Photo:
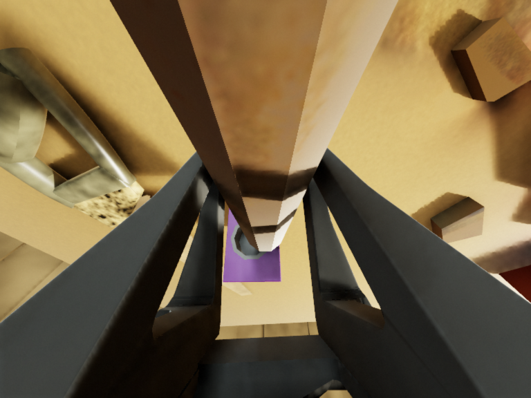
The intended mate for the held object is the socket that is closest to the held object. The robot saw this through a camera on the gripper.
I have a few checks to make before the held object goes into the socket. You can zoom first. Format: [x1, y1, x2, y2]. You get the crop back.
[190, 150, 330, 290]
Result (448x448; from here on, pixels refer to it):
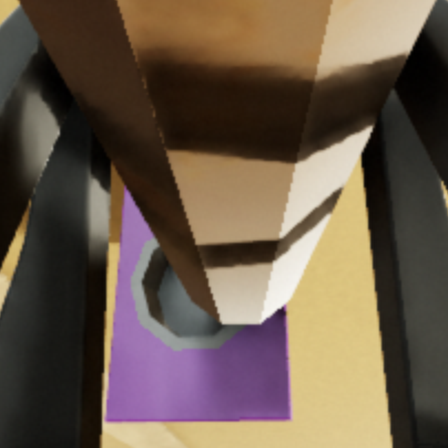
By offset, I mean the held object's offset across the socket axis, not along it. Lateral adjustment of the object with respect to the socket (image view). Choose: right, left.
Left
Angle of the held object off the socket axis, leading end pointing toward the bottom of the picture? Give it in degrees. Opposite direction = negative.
1
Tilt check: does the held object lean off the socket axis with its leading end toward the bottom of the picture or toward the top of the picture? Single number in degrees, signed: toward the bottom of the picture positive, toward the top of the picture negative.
1
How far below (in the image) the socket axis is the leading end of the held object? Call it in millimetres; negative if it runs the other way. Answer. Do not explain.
-1
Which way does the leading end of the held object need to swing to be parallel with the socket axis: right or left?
right
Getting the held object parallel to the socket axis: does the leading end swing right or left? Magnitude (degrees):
right, 5°
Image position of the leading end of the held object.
(240,266)
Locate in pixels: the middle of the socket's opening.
(196,280)
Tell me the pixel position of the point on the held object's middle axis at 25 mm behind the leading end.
(239,245)
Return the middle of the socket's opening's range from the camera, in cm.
17.7 cm
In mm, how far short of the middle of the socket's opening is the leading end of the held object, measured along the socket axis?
Can't tell exactly when looking along the axis: roughly 3 to 22 mm. A look from the side would settle it.
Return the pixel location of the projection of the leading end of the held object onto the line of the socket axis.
(188,271)
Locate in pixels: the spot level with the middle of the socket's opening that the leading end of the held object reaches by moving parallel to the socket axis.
(244,276)
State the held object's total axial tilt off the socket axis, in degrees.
5°
